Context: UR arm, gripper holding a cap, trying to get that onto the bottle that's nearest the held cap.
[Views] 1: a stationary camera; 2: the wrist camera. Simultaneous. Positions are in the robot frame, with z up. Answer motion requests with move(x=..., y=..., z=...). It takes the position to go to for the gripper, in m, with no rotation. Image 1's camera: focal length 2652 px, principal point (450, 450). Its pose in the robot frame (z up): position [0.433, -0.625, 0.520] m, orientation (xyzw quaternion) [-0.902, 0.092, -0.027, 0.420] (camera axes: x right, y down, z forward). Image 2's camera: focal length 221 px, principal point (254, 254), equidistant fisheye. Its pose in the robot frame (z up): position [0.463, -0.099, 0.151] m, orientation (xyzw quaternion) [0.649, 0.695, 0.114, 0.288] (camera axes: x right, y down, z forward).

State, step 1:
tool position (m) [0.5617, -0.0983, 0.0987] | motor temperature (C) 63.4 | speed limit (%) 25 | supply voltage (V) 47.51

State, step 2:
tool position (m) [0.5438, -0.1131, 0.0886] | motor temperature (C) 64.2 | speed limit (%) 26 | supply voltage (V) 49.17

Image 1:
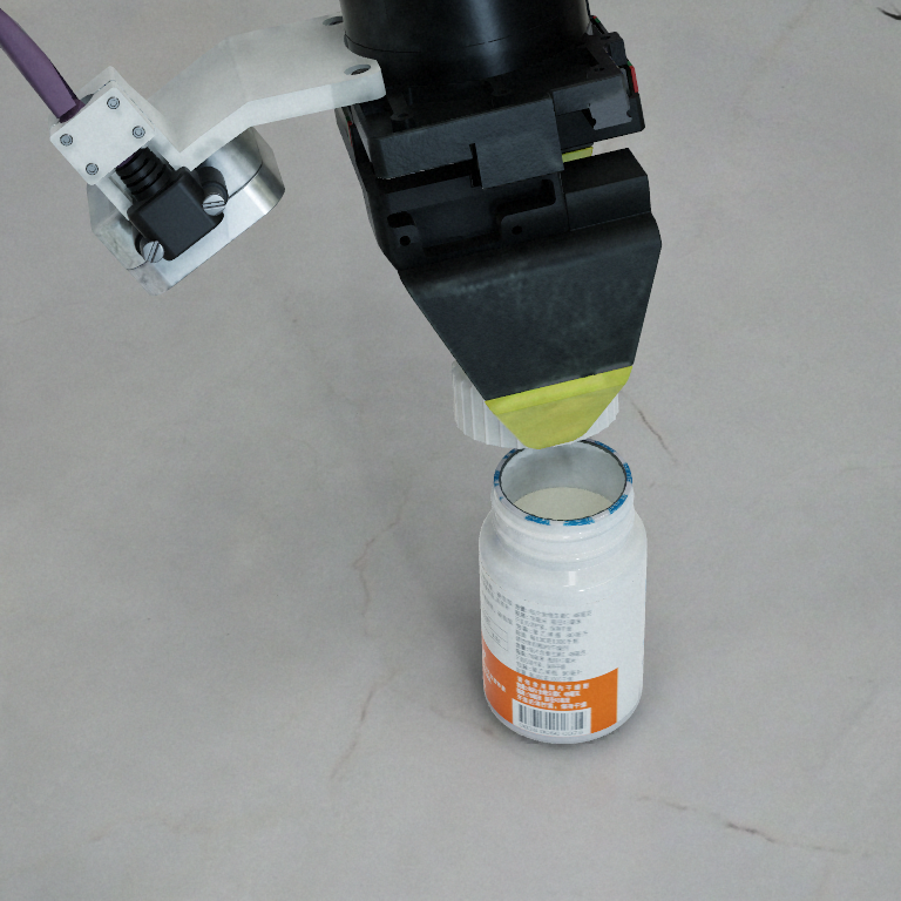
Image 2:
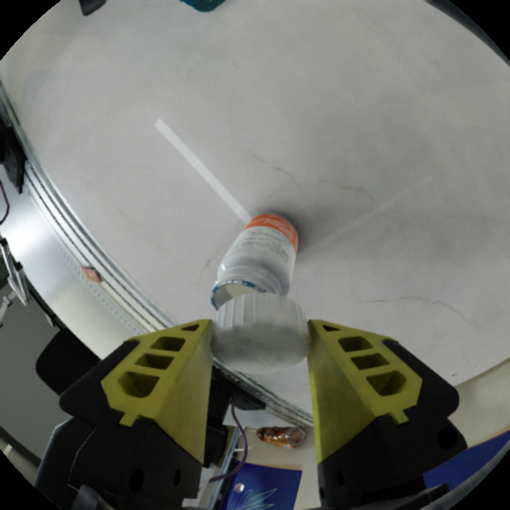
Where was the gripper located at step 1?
[0.5617, -0.0983, 0.0987]

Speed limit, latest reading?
26%
